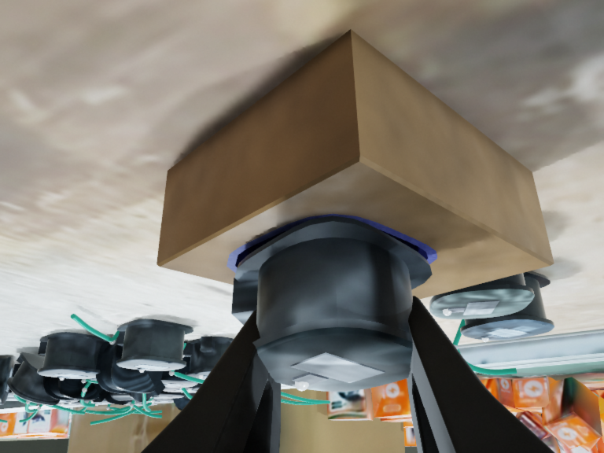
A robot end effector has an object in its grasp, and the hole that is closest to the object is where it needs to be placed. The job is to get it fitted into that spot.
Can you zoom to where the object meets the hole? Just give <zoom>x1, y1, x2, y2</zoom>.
<zoom>150, 113, 490, 453</zoom>
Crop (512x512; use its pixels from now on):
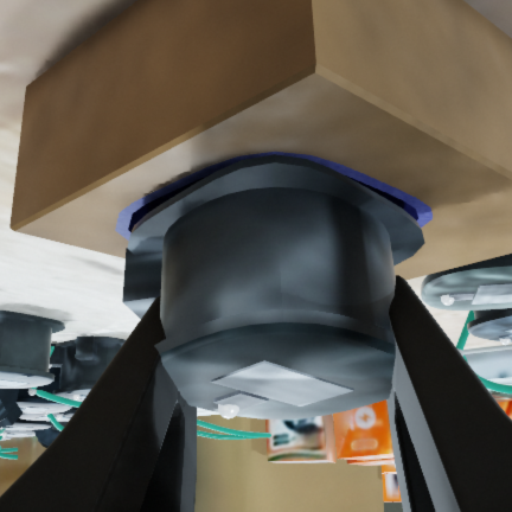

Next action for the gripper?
Swing the object's tail end 8.7° further from the camera, pivoting on its leading end. Shift the object 3.8 mm further from the camera. Then guide it straight in.
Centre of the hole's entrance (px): (265, 224)
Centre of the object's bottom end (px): (267, 240)
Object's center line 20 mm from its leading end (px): (273, 378)
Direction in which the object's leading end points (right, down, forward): [-0.01, -0.84, 0.55]
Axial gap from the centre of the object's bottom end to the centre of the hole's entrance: 3.9 mm
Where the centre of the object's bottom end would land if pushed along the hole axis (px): (266, 215)
